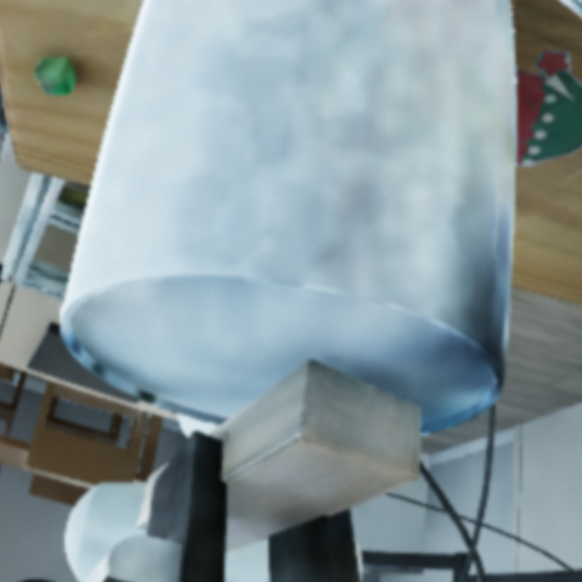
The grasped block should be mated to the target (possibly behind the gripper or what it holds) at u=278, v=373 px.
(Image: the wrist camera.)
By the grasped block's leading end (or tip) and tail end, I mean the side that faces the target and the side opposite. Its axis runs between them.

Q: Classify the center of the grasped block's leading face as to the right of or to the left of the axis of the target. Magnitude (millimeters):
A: 1.1 mm left

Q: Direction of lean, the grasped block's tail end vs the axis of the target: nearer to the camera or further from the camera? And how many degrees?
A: 12° nearer

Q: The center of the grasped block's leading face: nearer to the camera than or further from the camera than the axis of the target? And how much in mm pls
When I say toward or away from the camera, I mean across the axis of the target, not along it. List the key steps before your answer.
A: Leading end at (261, 449), target at (278, 373)
Gap along the axis ≈ 9.5 mm
Pushed straight on, it lands at (267, 408)
Its miss has a component of 35.4 px further from the camera
Scale that way ≈ 1.49 px/mm
Offset = 35.4 / 1.49 = 23.8 mm
Answer: 23.8 mm further
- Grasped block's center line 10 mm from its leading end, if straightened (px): (254, 494)
